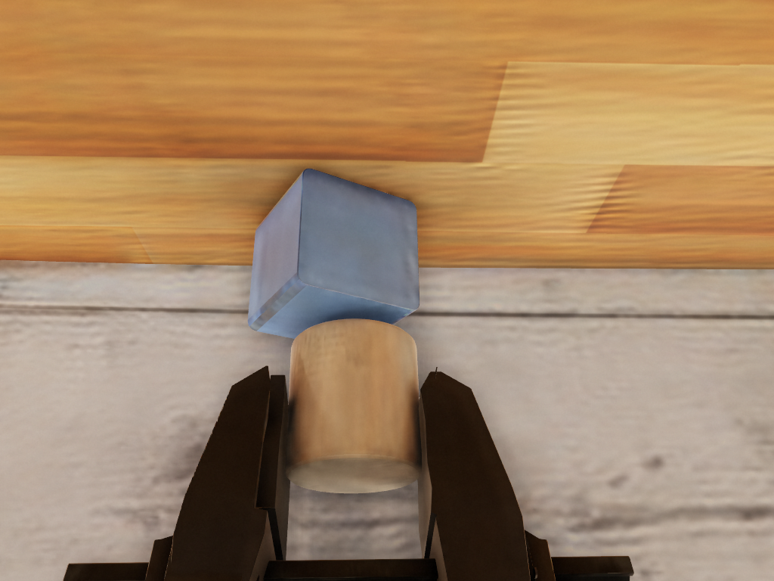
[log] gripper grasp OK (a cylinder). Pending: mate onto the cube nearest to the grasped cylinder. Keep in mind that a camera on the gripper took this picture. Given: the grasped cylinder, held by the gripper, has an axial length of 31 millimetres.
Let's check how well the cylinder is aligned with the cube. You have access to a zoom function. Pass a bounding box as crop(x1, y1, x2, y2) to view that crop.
crop(190, 151, 620, 581)
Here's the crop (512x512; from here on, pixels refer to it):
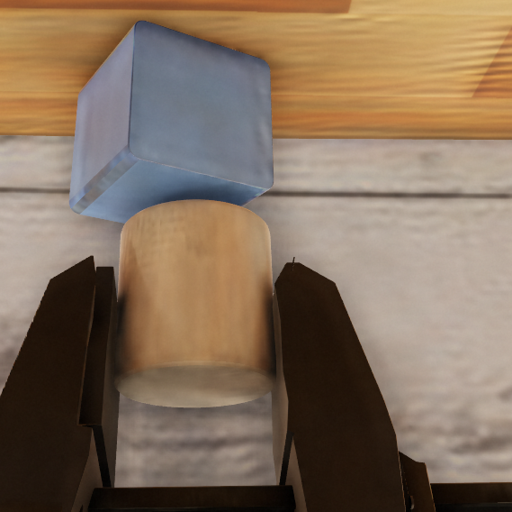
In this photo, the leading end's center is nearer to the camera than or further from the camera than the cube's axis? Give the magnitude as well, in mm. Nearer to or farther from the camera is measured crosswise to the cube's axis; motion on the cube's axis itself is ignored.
4.2 mm further
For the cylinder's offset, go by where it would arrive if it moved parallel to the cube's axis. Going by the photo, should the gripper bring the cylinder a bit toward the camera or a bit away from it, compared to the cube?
A bit toward the camera, 4.2 mm.
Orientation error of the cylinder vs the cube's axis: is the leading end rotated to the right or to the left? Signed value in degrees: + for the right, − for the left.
-0.7
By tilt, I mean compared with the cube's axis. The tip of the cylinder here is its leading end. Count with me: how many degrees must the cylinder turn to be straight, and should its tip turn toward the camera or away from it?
4.7 degrees, toward the camera.
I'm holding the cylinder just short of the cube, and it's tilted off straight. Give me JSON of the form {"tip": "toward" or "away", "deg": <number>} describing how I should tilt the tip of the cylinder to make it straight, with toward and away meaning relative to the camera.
{"tip": "toward", "deg": 4.7}
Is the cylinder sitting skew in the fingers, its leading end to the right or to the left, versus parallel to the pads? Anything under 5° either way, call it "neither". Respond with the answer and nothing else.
neither
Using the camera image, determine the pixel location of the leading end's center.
[195, 231]
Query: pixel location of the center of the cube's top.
[168, 202]
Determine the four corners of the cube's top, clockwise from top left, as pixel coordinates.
[68, 213], [129, 156], [274, 191], [199, 239]
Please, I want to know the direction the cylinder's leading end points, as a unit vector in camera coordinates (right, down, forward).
[-0.02, -0.86, 0.50]
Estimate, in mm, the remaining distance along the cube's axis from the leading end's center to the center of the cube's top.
4.3 mm
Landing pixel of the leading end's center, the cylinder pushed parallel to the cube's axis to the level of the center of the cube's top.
[196, 211]
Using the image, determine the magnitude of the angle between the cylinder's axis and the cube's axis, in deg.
4.8
